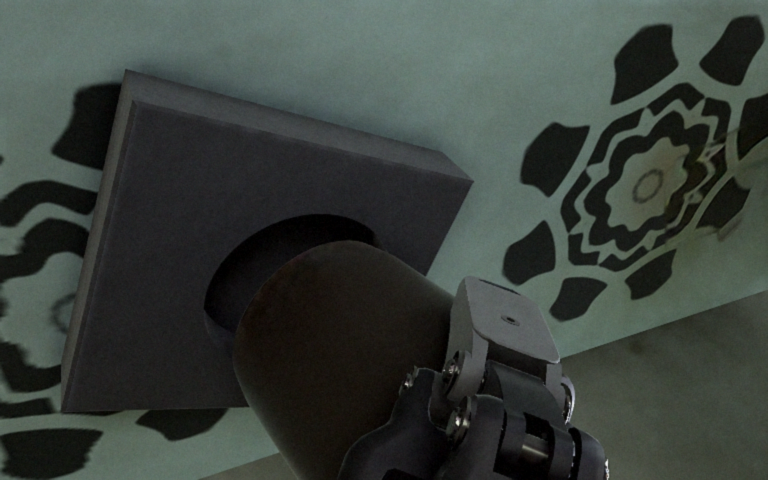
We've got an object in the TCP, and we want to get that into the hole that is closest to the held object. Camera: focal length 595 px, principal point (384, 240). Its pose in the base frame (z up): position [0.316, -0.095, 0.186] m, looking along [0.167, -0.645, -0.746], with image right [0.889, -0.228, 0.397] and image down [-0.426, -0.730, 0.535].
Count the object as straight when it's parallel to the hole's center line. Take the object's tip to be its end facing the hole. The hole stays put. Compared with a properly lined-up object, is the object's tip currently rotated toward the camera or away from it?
The tip is rotated 5° toward the camera.
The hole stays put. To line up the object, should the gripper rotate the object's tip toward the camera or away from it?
Rotate the tip 5° away from the camera.
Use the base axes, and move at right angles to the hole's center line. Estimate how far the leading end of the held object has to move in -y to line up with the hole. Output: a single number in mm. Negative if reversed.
0.3
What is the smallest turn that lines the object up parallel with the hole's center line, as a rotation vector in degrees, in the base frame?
[-5, -15, 0]
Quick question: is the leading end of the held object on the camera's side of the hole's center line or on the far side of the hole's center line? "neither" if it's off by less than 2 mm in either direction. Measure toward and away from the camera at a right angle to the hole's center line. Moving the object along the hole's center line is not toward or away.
neither
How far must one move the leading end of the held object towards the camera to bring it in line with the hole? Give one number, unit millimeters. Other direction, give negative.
-0.3
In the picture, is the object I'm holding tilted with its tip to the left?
Yes
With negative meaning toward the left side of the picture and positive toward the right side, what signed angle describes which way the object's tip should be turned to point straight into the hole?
+15°
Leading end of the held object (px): (315, 319)
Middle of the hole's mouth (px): (303, 297)
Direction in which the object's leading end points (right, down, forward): [-0.63, -0.47, 0.62]
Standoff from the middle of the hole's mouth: 13.1 mm
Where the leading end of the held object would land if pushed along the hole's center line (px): (303, 296)
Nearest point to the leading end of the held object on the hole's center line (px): (314, 320)
